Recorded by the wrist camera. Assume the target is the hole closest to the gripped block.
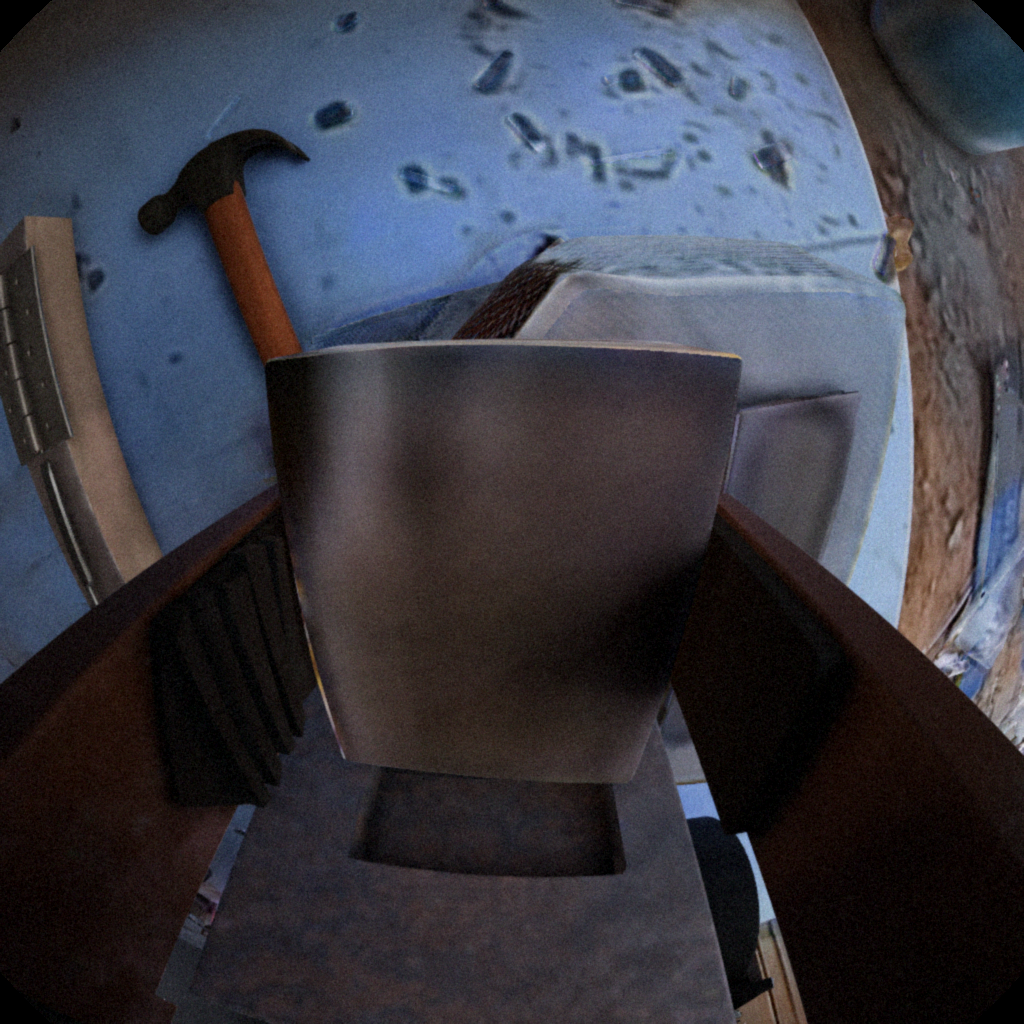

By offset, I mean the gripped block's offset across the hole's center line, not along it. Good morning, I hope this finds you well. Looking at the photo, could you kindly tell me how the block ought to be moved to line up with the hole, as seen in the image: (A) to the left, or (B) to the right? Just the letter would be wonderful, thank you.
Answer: A

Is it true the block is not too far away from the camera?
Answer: No

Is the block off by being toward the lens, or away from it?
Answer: Away from the lens, 5 mm.

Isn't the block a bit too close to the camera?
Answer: No
